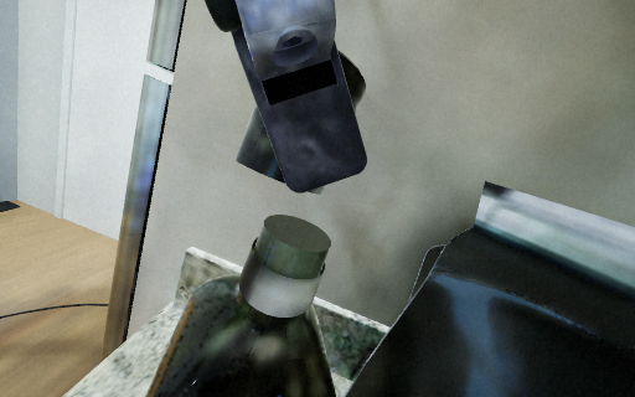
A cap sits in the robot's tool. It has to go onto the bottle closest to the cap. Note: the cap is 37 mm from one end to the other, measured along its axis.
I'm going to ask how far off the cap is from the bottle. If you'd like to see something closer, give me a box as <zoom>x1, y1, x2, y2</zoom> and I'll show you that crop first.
<zoom>80, 40, 380, 340</zoom>
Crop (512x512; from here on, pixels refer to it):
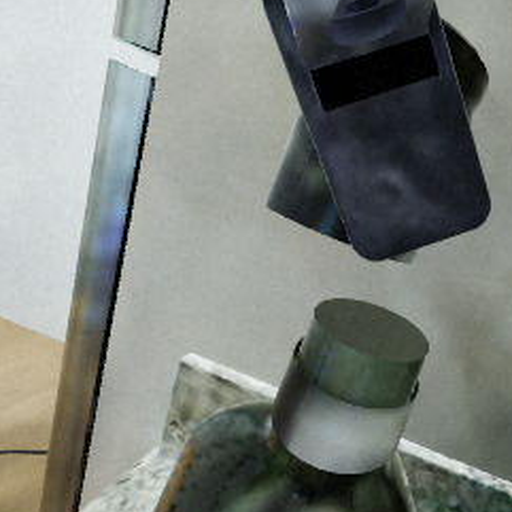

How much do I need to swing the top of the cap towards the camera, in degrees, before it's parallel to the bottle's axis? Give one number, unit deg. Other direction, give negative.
+7

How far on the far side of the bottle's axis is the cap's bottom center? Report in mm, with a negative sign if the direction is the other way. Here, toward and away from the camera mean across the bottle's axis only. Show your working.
Bottom at (342, 234), bottle at (373, 326)
Gap along the axis ≈ 18.6 mm
Pushed straight on, it lands at (315, 314)
Its miss has a component of 7.4 px nearer to the camera
Scale that way ≈ 1.91 px/mm
Offset = 7.4 / 1.91 = 3.9 mm
Answer: -3.9

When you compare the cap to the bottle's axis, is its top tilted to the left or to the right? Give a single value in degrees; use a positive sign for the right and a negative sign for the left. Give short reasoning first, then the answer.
Bottom at (342, 234)
10 mm back along its center line: (360, 187)
If it were straight, that would be at (358, 186)
The difference has a component of 2.3 px to the right
At about 5.18 px/mm, that's 2.3 / 5.18 = 0.4 mm
Its top leans asin(0.4 / 10) = 2° that way, so its bottom points to the left
Answer: +2

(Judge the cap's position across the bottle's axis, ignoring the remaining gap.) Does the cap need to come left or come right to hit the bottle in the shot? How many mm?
Right, 12.9 mm

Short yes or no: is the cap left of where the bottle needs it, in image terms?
Yes
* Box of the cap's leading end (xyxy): [264, 203, 412, 264]
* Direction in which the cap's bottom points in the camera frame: [-0.39, 0.92, 0.11]
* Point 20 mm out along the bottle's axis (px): (404, 245)
